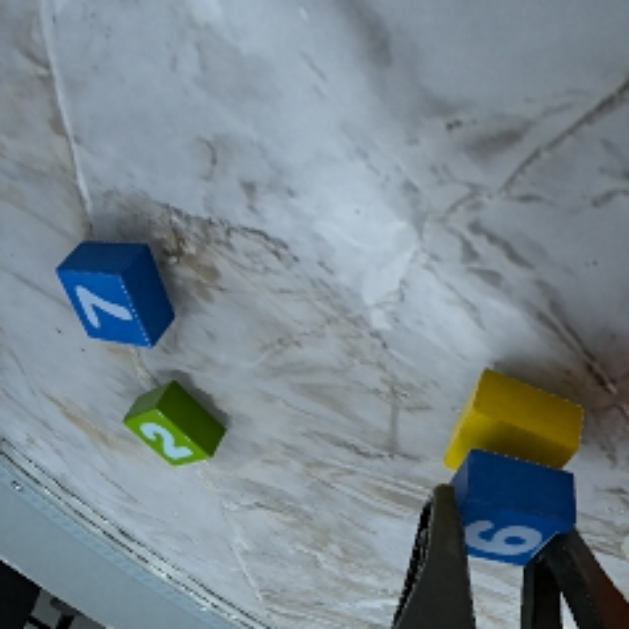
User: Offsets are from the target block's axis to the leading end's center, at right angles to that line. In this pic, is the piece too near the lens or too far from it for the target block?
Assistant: Too far

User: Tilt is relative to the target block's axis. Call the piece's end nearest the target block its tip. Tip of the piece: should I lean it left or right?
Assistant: Right.
